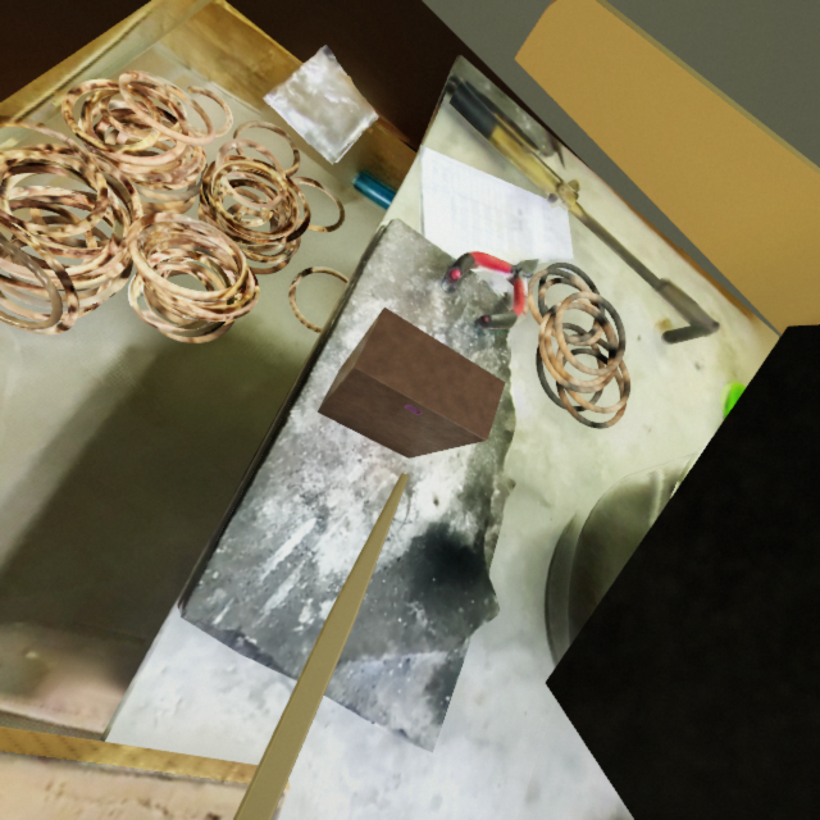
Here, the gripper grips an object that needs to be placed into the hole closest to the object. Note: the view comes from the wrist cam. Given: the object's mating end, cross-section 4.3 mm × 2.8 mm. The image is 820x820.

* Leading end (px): [405, 474]
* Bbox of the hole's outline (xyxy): [404, 404, 422, 414]
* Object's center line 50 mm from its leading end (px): [328, 647]
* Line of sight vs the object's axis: 74°
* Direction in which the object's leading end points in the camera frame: [0.39, -0.82, 0.42]
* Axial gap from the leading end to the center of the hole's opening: 23.3 mm
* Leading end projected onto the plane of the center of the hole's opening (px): [429, 411]

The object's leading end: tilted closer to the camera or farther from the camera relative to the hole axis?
Farther

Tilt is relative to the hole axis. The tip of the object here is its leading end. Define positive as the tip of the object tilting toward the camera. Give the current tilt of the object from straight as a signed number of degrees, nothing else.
-4

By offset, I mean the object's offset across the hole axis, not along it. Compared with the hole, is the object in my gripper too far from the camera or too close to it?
It's too close to the camera.

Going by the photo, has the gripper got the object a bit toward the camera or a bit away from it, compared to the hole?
A bit toward the camera, 4.2 mm.

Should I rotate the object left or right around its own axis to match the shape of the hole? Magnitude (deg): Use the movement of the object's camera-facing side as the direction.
Unclear from this view: probably between 2° left and 42° right. I'd look again from closer, or from another side.

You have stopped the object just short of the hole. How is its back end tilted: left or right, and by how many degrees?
Left, 3°

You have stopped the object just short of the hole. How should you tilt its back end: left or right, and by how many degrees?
Right, 3°
